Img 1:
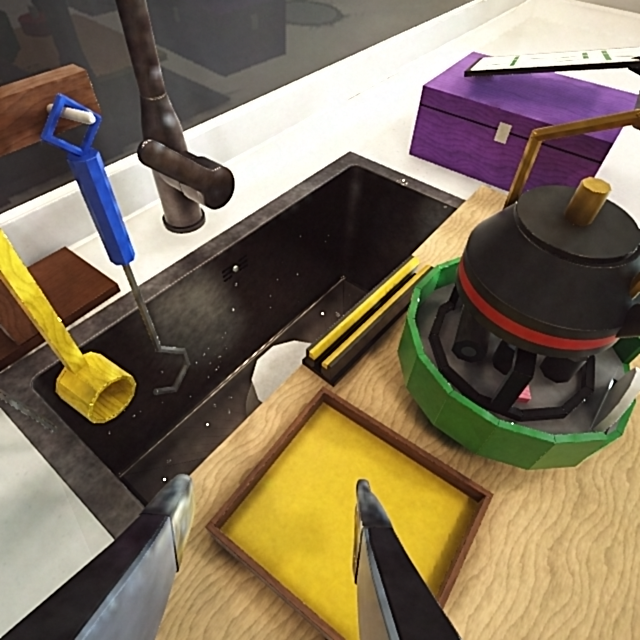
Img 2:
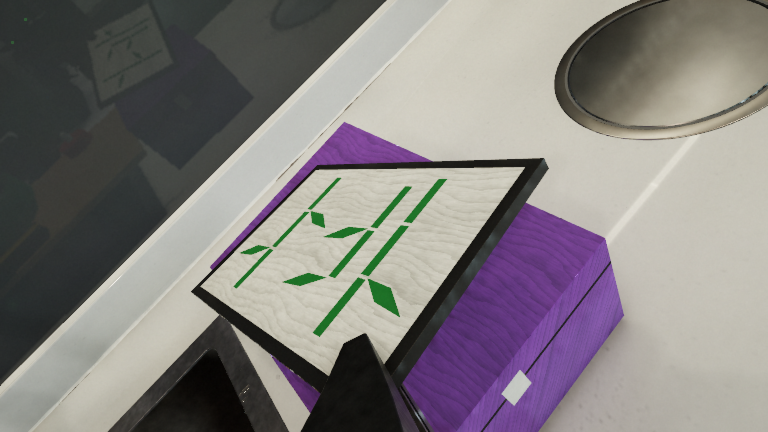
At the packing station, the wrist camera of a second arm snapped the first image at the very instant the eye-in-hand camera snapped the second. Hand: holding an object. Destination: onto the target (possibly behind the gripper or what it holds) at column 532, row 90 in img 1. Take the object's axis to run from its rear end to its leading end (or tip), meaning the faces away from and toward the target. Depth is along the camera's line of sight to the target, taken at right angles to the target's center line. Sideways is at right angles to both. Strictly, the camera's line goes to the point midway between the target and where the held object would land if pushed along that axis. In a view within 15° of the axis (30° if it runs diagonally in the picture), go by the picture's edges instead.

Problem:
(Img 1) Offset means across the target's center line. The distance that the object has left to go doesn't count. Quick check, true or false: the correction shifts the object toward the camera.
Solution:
False
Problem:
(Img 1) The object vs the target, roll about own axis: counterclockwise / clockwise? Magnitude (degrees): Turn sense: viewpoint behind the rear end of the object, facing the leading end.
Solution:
12 degrees counterclockwise
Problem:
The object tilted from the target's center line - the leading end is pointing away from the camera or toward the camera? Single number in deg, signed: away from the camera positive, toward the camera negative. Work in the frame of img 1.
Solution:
-10
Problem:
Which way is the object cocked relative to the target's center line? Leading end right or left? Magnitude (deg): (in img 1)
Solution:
13 degrees right
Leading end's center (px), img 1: x=557, y=64
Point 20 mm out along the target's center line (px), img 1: x=539, y=72
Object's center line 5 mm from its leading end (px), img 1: x=558, y=59
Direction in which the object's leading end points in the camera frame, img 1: [0.10, 0.81, 0.58]
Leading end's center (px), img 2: x=335, y=246
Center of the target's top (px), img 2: x=358, y=255
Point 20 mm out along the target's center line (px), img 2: x=340, y=239
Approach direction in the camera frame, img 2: [0.47, 0.54, 0.70]
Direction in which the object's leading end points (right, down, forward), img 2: [0.52, 0.71, 0.47]
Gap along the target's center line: 34.4 mm
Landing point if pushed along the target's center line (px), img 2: x=367, y=275
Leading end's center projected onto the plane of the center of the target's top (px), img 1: x=544, y=95
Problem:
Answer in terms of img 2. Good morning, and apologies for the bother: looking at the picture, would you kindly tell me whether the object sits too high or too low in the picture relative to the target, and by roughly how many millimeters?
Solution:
Too low, by 4.6 mm
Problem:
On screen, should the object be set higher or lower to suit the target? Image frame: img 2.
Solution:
higher
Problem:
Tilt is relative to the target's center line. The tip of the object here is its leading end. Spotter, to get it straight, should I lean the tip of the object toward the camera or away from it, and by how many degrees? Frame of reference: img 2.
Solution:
Away from the camera, 15°
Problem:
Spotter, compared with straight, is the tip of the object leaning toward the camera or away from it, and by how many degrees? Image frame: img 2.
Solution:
Toward the camera, 15°
